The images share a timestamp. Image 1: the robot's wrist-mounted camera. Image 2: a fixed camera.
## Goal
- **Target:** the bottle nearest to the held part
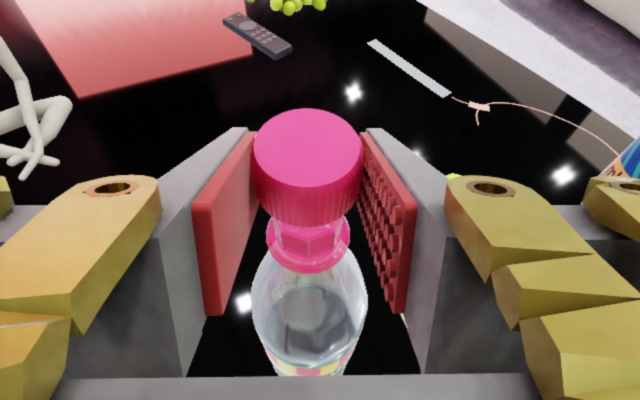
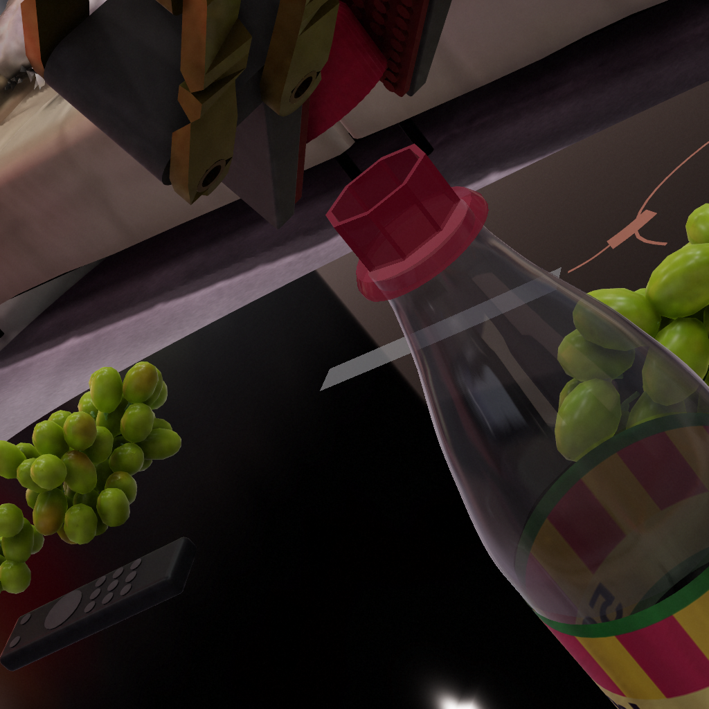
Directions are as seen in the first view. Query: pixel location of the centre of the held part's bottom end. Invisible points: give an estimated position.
[307, 182]
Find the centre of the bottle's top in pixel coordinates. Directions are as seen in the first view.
[307, 209]
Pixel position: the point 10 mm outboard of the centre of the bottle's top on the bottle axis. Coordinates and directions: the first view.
[307, 192]
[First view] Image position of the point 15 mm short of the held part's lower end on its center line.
[307, 147]
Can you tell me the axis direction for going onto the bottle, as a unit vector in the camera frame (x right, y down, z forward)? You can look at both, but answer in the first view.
[-0.02, 0.57, 0.82]
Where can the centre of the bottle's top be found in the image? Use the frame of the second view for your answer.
[374, 184]
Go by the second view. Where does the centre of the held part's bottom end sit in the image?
[323, 107]
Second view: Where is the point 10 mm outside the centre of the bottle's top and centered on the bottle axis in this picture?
[345, 147]
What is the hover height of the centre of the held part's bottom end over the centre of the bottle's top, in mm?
19.9 mm
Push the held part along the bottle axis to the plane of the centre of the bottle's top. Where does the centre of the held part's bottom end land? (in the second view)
[383, 184]
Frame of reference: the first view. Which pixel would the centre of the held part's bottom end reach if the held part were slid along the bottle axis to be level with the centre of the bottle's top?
[307, 218]
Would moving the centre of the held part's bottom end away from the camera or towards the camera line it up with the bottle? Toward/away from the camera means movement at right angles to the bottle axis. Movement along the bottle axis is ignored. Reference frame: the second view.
away
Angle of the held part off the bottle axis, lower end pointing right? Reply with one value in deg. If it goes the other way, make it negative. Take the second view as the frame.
-1
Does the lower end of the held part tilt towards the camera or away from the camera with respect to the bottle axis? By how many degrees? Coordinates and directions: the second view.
0 deg
